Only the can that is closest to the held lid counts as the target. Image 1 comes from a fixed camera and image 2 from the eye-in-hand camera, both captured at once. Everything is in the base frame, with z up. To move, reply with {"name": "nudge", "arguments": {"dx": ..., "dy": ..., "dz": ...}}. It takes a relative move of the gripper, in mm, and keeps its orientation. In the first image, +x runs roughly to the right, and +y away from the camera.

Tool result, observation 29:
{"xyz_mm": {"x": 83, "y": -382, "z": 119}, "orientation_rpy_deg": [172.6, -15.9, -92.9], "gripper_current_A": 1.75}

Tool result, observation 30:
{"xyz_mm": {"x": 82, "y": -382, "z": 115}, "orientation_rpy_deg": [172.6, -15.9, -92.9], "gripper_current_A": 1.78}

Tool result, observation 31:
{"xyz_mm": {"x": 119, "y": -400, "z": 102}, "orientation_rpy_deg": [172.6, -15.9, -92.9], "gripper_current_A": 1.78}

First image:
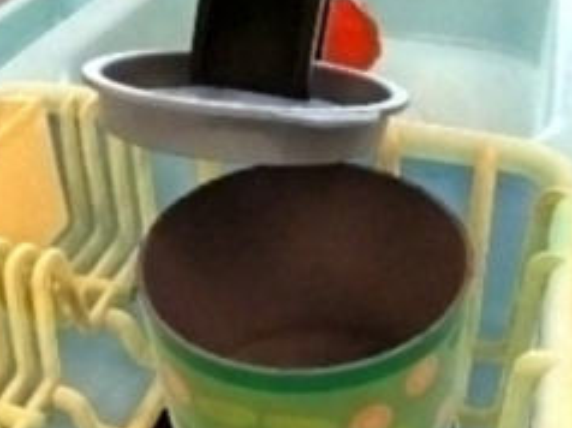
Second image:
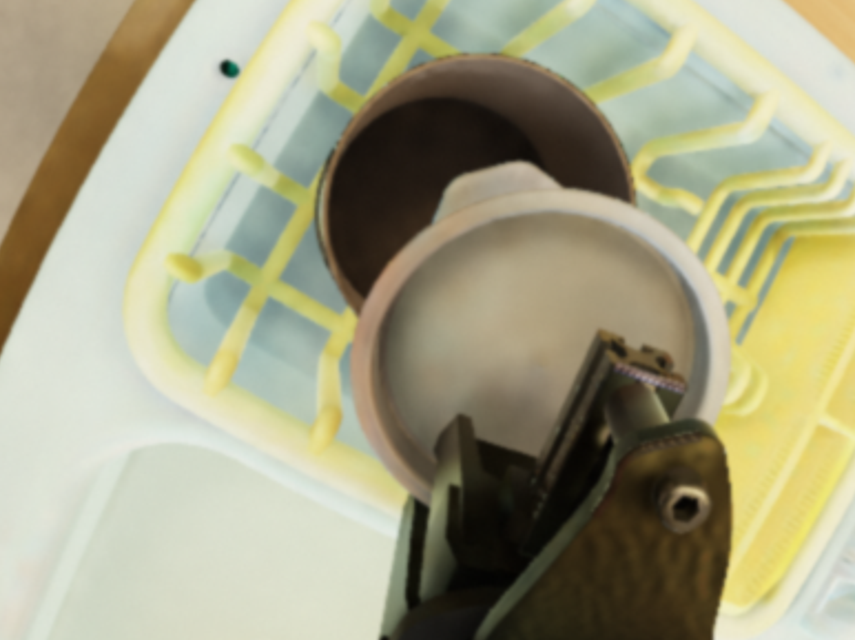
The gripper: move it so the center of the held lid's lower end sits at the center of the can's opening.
{"name": "nudge", "arguments": {"dx": 13, "dy": -23, "dz": -14}}

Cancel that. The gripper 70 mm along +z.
{"name": "nudge", "arguments": {"dx": 0, "dy": 0, "dz": 70}}

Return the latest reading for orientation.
[172.6, -15.9, -92.9]
